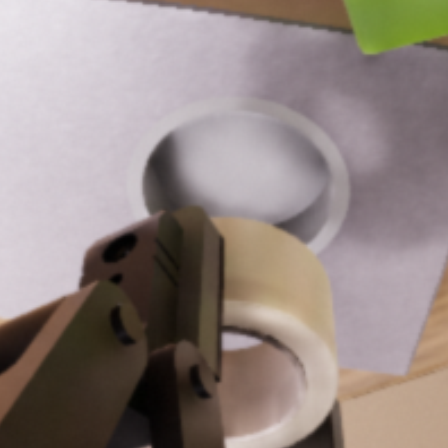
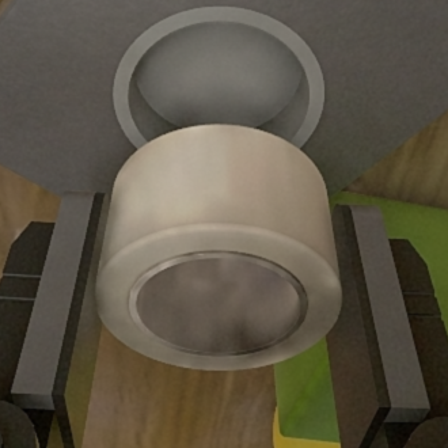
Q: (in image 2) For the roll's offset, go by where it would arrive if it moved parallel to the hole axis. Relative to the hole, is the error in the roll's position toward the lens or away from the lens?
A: Toward the lens
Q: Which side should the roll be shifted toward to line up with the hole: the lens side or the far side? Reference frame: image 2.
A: the far side
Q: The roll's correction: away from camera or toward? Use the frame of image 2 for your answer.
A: Away from the camera.
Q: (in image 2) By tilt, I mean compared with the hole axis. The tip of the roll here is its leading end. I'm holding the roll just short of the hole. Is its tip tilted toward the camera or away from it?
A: Toward the camera.
